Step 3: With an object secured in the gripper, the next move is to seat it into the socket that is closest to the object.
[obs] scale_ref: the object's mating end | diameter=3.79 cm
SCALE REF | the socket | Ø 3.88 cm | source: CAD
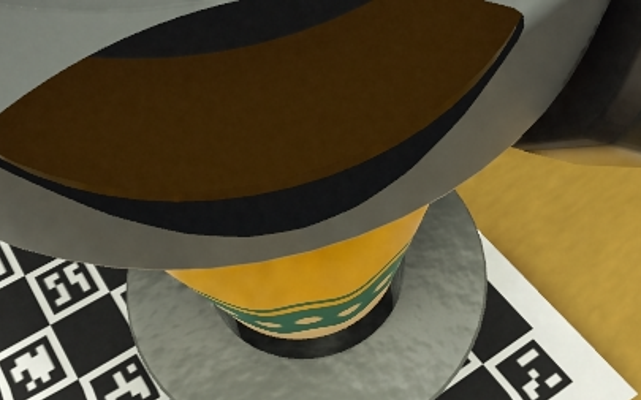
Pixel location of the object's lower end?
[301, 245]

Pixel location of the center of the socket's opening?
[306, 262]

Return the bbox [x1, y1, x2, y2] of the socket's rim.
[207, 179, 405, 359]

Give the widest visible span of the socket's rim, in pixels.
199

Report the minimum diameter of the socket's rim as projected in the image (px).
177

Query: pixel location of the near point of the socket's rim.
[325, 356]

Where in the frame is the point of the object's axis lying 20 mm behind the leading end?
[284, 180]

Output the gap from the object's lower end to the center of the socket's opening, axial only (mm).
6.0

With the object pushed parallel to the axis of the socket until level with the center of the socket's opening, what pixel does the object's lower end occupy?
[304, 260]

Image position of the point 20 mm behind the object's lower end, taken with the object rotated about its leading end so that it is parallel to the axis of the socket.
[286, 172]

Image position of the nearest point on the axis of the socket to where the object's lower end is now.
[303, 247]

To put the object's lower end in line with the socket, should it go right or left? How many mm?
0.3 mm right

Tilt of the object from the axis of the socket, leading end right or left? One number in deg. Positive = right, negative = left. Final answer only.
1

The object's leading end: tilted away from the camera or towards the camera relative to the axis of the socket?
away

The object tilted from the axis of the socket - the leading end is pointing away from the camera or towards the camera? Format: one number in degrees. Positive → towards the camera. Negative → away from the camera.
-3
